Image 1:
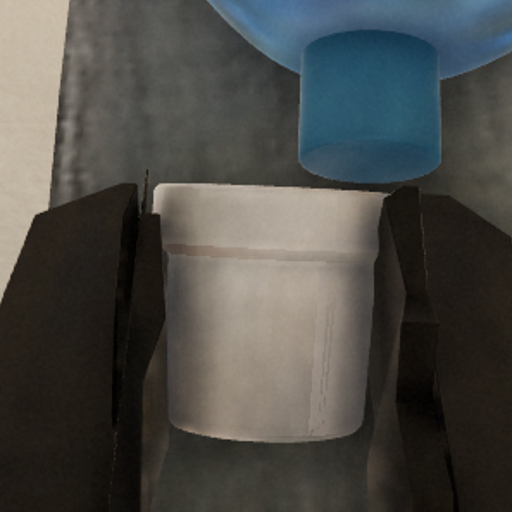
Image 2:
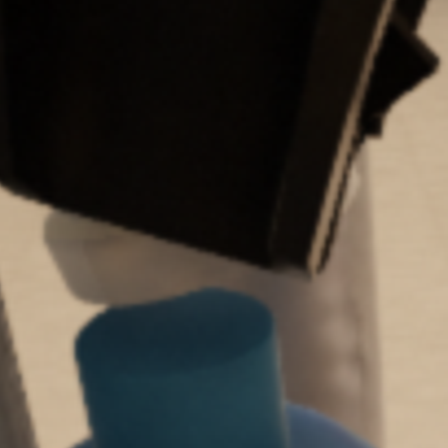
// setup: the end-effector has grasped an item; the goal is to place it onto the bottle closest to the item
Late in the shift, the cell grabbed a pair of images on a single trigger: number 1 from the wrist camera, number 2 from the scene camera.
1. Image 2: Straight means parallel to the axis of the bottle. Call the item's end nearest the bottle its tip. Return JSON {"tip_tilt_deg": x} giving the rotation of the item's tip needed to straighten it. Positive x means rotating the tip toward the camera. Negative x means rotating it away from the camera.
{"tip_tilt_deg": -5.0}
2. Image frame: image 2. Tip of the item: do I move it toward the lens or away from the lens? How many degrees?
Away from the lens, 5.0°
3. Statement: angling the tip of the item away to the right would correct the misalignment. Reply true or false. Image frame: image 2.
false
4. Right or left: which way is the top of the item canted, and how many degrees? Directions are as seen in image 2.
Left, 14.6 degrees
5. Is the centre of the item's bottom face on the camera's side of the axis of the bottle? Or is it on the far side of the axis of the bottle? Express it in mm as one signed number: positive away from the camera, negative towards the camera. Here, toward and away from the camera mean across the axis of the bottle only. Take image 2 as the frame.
9
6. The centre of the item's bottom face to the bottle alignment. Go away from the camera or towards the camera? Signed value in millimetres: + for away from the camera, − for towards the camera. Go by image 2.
-9
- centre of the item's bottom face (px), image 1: [276, 189]
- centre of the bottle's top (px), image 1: [369, 163]
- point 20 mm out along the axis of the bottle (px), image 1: [368, 355]
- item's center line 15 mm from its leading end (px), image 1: [269, 338]
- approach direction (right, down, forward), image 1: [0.02, -0.89, 0.45]
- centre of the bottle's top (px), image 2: [175, 326]
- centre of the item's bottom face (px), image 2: [216, 233]
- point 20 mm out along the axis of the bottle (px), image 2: [134, 72]
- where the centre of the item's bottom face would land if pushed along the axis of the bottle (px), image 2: [221, 273]
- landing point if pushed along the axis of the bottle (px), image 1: [278, 155]
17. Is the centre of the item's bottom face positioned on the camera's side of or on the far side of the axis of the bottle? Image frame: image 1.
camera's side
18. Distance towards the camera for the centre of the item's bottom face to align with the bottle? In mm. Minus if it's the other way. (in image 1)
-2
